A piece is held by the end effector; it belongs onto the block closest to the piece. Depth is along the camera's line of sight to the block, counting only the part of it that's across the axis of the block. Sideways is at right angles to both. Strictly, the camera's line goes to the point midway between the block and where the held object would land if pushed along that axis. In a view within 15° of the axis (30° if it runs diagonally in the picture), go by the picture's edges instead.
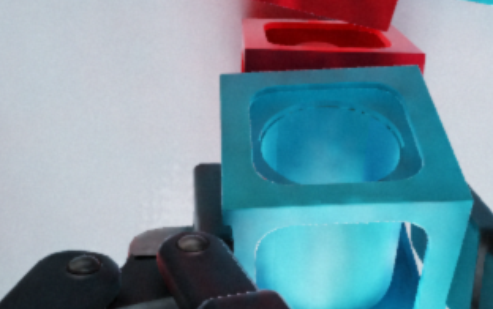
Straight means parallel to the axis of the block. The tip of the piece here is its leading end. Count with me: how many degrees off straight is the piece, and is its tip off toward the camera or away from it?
19 degrees, toward the camera.

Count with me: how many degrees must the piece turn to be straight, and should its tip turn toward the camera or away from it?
19 degrees, away from the camera.

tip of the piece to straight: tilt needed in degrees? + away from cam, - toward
+19°

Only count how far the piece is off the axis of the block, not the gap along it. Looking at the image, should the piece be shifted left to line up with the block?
No

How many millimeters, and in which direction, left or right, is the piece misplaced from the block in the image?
5 mm, left

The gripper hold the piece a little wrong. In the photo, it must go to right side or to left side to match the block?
Right side

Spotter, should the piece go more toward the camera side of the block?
No

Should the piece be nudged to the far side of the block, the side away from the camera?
Yes

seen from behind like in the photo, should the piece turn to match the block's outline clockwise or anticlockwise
clockwise

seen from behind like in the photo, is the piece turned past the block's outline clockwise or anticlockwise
anticlockwise

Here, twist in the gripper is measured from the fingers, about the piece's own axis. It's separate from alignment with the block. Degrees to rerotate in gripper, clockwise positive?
+2°

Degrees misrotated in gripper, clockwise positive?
-2°

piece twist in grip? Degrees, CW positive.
-2°
